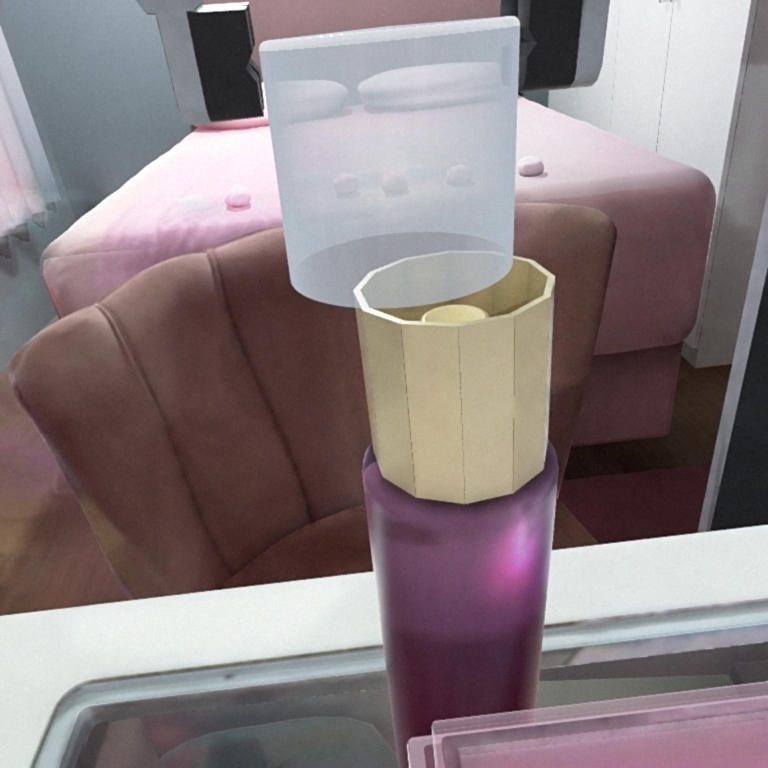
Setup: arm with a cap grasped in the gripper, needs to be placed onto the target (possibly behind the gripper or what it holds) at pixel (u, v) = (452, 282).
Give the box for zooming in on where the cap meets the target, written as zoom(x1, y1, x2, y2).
zoom(230, 0, 680, 450)
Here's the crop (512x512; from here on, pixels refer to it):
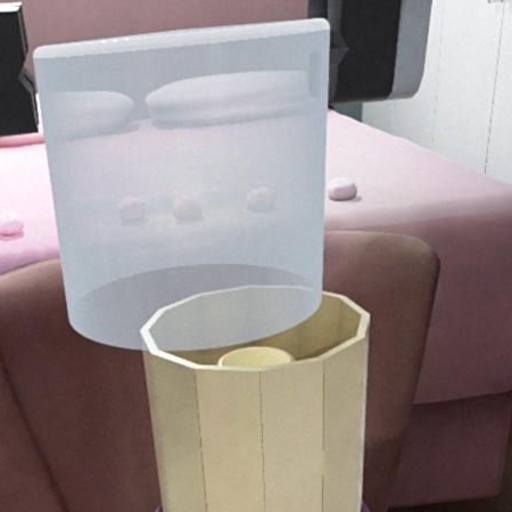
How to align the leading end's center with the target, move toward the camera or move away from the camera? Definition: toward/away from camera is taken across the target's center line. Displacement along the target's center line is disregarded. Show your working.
Leading end at (194, 302), target at (253, 321)
Gap along the axis ≈ 3.1 mm
Pushed straight on, it lands at (195, 317)
Its miss has a component of 9.1 px away from the camera
Scale that way ≈ 1.89 px/mm
Offset = 9.1 / 1.89 = 4.8 mm
=> toward
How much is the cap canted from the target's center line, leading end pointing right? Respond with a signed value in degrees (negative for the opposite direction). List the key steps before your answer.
Leading end at (194, 302)
30 mm back along its center line: (182, 137)
If it were straight, that would be at (180, 137)
The difference has a component of 2.7 px right
At about 5.75 px/mm, that's 2.7 / 5.75 = 0.5 mm
Its rear end leans asin(0.5 / 30) = 1° that way, so its leading end points left
=> -1
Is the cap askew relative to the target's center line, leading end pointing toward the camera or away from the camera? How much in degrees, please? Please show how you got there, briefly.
If it were straight, the cap would be seen about 70° from end-on
It's seen about 71° from end-on
Its rear end leans 71 - 70 = 1° away from the camera, so its leading end points toward the camera
=> toward, 1°
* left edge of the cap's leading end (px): (70, 309)
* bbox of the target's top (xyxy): [142, 284, 368, 370]
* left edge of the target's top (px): (140, 330)
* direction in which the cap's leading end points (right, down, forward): [0.08, 0.87, 0.49]
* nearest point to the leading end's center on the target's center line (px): (253, 306)
